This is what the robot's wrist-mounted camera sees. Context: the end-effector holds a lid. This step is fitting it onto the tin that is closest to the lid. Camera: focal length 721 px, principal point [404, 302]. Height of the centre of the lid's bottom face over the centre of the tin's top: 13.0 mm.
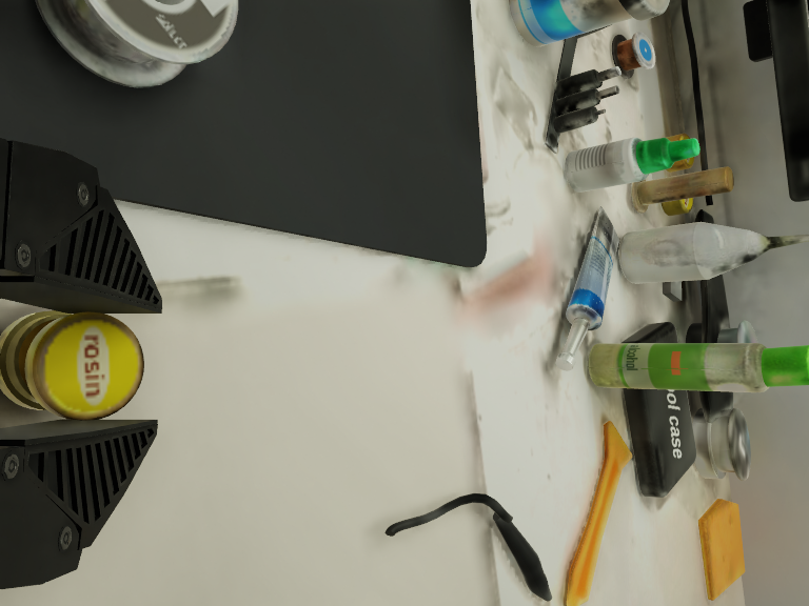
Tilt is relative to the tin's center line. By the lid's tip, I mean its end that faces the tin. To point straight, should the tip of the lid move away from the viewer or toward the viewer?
toward
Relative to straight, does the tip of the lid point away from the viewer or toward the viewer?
away
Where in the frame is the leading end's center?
[82, 366]
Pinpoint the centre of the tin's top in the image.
[62, 359]
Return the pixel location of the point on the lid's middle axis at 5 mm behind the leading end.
[88, 365]
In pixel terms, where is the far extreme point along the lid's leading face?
[134, 362]
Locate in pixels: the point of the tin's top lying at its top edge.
[61, 314]
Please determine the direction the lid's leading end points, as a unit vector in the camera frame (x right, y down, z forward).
[-0.68, 0.07, 0.73]
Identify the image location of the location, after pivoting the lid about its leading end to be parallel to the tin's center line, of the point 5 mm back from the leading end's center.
[90, 365]
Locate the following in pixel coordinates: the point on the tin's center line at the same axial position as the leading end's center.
[81, 358]
